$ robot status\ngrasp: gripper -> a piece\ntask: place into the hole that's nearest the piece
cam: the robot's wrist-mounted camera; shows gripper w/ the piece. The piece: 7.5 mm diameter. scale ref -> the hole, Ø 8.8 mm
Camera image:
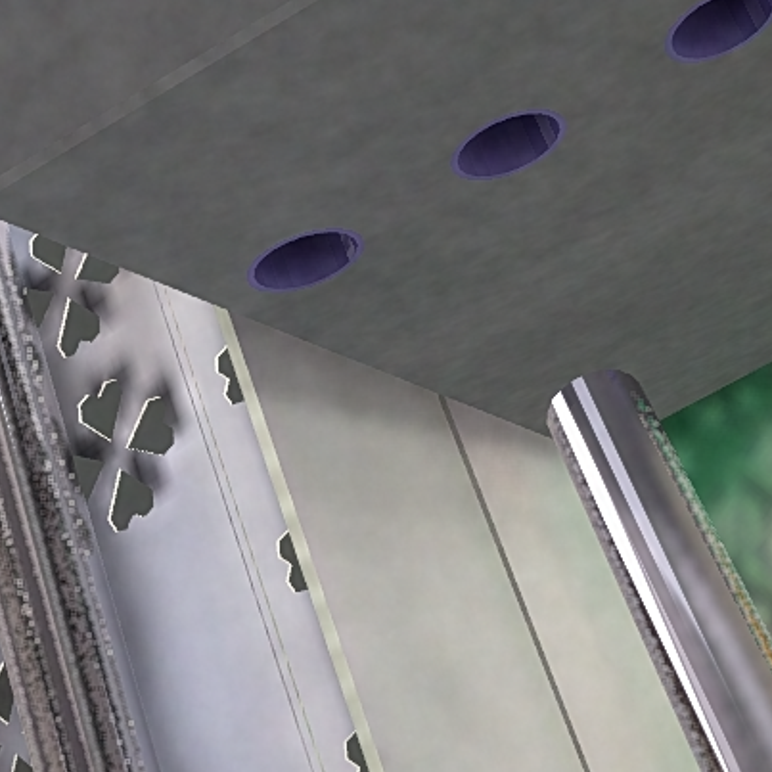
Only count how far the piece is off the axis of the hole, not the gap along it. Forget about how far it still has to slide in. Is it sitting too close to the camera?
Yes
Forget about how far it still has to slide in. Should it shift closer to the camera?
No
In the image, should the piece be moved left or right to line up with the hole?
Right
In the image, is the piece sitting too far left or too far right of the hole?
Left
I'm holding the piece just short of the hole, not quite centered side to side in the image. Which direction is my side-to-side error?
Leftward.
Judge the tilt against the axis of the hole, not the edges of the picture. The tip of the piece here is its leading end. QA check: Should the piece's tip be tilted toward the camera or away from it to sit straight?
The tip should be tilted 25° toward the camera.
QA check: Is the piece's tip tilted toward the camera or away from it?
The tip is tilted 25° away from the camera.
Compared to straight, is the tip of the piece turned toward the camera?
No
